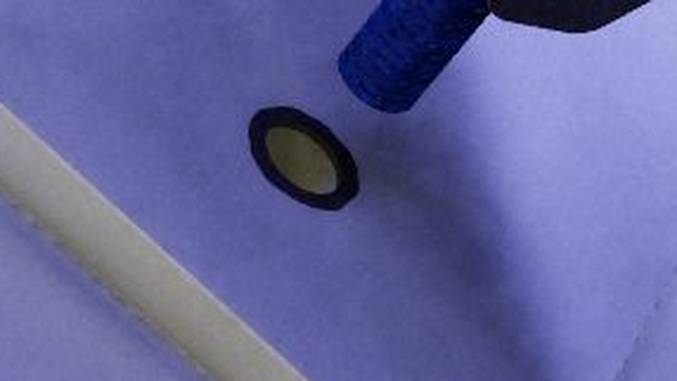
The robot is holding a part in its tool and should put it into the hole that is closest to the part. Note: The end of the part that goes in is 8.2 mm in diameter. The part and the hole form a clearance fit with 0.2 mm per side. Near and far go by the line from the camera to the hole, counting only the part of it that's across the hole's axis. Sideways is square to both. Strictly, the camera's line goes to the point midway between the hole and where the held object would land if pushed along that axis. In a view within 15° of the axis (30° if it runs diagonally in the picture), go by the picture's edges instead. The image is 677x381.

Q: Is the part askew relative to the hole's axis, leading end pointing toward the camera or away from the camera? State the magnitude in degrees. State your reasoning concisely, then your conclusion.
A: Leading end at (376, 80)
10 mm back along its center line: (434, 8)
If it were straight, that would be at (437, 9)
The difference has a component of 2.4 px toward the camera
At about 5.8 px/mm, that's 2.4 / 5.8 = 0.4 mm
Its rear end leans asin(0.4 / 10) = 2° that way, so its leading end points away from the camera
So: Away, 2°
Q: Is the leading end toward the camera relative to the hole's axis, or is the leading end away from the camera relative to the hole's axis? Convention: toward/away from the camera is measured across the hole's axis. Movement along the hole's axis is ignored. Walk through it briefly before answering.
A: Leading end at (376, 80), hole at (304, 157)
Gap along the axis ≈ 13.4 mm
Pushed straight in, it lands at (300, 167)
Its miss has a component of 10.0 px toward the camera
Scale that way ≈ 6.1 px/mm
Offset = 10.0 / 6.1 = 1.6 mm
So: Toward
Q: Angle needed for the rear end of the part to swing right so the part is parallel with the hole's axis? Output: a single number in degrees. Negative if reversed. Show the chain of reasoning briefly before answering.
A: Leading end at (376, 80)
10 mm back along its center line: (434, 8)
If it were straight, that would be at (437, 9)
The difference has a component of 2.9 px left
At about 11.32 px/mm, that's 2.9 / 11.32 = 0.3 mm
Its rear end leans asin(0.3 / 10) = 2° that way, so its leading end points right
So: 2
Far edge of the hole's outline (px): (321, 137)
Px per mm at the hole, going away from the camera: 6.1
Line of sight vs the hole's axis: 54°
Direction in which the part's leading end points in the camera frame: [-0.54, 0.48, 0.70]
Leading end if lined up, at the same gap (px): (379, 69)
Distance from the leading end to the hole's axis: 1.7 mm
